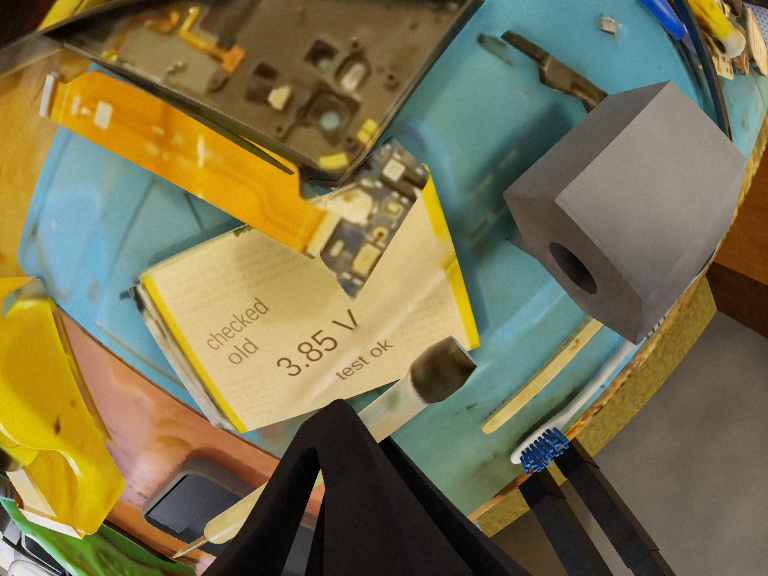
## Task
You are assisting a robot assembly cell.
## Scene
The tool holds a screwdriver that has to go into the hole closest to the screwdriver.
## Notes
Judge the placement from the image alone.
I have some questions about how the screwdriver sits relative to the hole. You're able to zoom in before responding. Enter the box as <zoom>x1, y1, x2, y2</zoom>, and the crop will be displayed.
<zoom>330, 200, 690, 560</zoom>
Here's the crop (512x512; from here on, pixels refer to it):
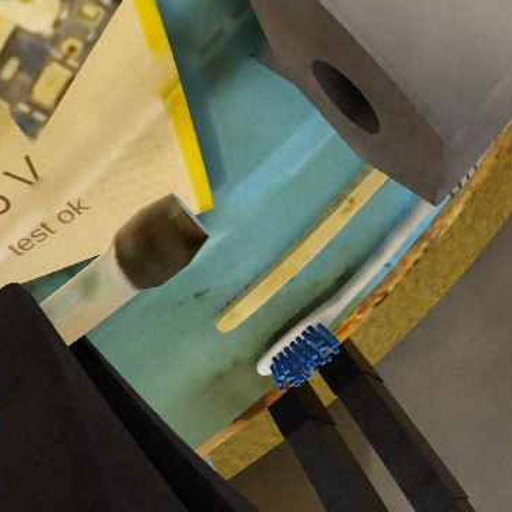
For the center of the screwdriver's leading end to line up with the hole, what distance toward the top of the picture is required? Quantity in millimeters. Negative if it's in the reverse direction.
-3.0
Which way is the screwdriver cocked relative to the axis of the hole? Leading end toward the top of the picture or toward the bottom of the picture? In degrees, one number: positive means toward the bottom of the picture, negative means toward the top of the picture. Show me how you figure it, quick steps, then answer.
Leading end at (191, 213)
20 mm back along its center line: (93, 294)
If it were straight, that would be at (93, 294)
The difference has a component of 0.6 px toward the bottom of the picture
At about 6.22 px/mm, that's 0.6 / 6.22 = 0.1 mm
Its tail end leans asin(0.1 / 20) = 0° that way
Answer: 0
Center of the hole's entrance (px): (345, 97)
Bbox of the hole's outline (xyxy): [312, 60, 380, 134]
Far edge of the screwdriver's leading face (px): (192, 213)
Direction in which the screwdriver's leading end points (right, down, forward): [0.73, -0.67, -0.12]
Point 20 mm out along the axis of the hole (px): (253, 185)
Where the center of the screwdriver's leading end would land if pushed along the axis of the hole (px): (333, 82)
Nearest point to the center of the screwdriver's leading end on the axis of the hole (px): (203, 228)
